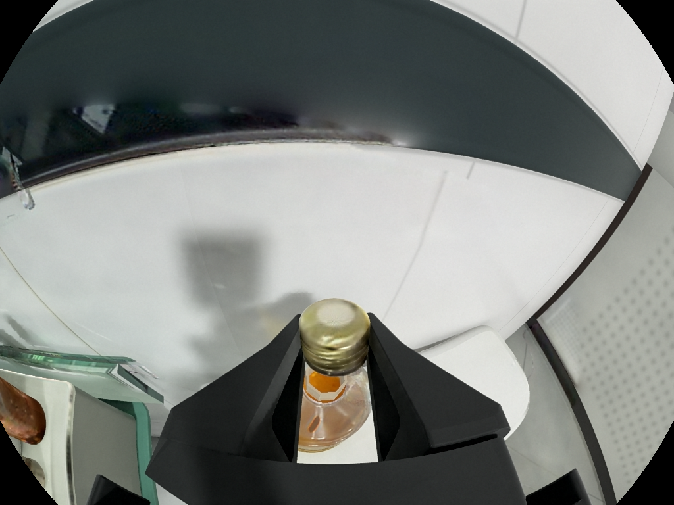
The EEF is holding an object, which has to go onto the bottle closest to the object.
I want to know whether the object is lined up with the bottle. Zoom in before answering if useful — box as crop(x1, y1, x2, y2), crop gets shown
crop(270, 310, 380, 420)
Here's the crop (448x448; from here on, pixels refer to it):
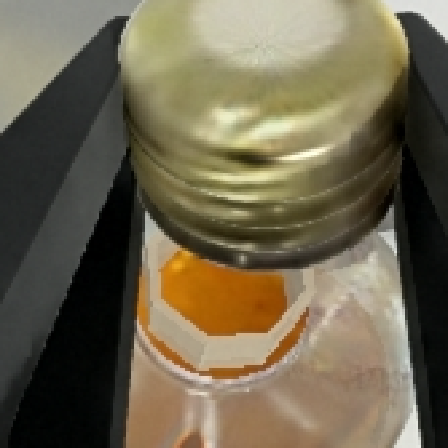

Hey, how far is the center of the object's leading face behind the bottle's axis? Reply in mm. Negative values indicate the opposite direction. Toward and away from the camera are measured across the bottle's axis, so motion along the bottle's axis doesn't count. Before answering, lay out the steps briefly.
Bottom at [267, 158], bottle at [231, 269]
Gap along the axis ≈ 34.1 mm
Pushed straight on, it lands at [234, 257]
Its miss has a component of 11.4 px away from the viewer
Scale that way ≈ 6.79 px/mm
Offset = 11.4 / 6.79 = 1.7 mm
Answer: +1.7

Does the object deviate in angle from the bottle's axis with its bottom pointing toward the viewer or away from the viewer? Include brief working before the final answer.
Bottom at [267, 158]
10 mm back along its center line: [267, 102]
If it were straight, that would be at [280, 118]
The difference has a component of 12.9 px away from the viewer
At about 8.72 px/mm, that's 12.9 / 8.72 = 1.5 mm
Its back end leans asin(1.5 / 10) = 9° that way, so its bottom points toward the viewer
Answer: Toward

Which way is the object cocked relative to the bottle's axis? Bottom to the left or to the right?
Right
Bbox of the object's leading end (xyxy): [132, 59, 401, 272]
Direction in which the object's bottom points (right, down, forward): [-0.01, 0.83, 0.55]
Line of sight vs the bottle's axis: 19°
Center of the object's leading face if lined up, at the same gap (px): [264, 172]
